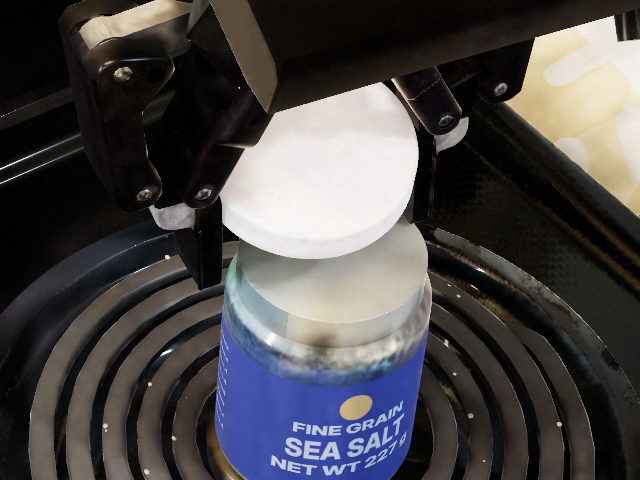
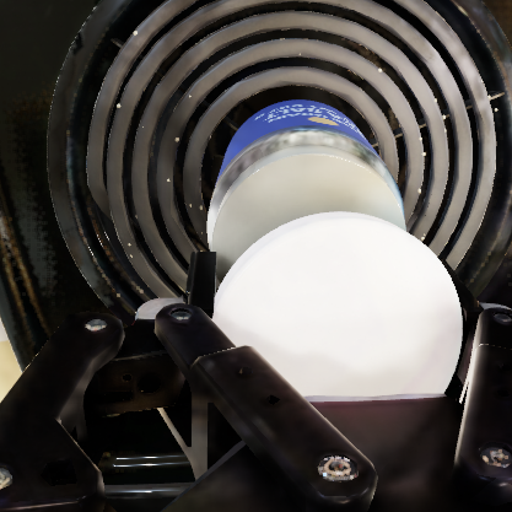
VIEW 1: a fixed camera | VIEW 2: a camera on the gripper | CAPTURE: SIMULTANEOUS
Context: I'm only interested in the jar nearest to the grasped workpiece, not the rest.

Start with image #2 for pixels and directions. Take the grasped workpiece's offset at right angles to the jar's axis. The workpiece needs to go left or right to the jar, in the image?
Left
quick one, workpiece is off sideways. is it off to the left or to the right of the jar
to the right
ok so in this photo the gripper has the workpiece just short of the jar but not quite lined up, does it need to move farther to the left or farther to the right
farther to the left
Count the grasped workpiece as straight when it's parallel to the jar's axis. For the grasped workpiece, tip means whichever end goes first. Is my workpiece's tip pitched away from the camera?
Yes.
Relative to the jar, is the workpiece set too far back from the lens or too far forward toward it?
Too far back from the lens, 14.3 mm.
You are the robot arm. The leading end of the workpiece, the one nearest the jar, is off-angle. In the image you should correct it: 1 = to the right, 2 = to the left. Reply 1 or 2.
1
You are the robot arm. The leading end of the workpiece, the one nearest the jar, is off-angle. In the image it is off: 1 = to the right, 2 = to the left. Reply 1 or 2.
2
